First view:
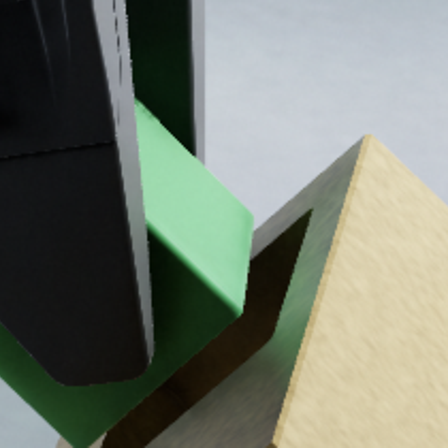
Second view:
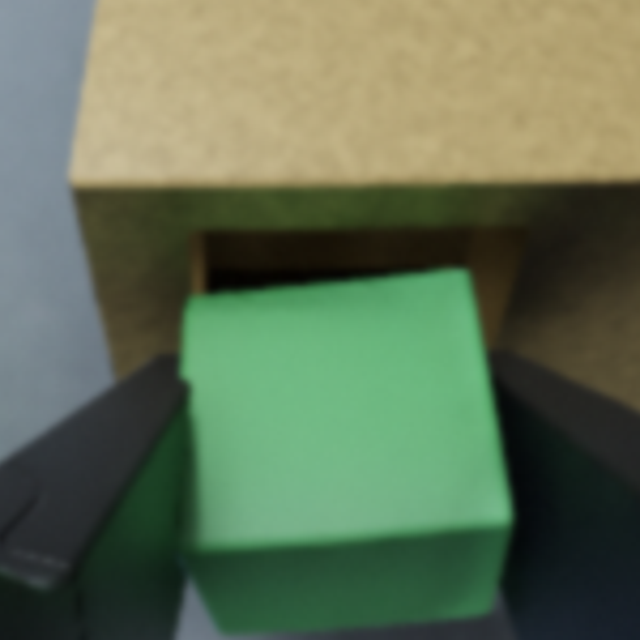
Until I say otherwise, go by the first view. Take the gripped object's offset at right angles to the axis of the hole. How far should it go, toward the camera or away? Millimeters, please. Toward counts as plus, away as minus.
+2.5 mm

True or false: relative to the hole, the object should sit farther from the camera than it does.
False

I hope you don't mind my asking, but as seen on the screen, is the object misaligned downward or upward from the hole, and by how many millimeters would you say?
Downward, 1.0 mm

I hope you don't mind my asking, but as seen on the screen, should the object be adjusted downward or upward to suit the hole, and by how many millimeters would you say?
Upward, 1.0 mm

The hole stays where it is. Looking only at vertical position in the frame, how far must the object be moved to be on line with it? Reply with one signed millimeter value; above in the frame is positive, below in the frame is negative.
+1.0 mm
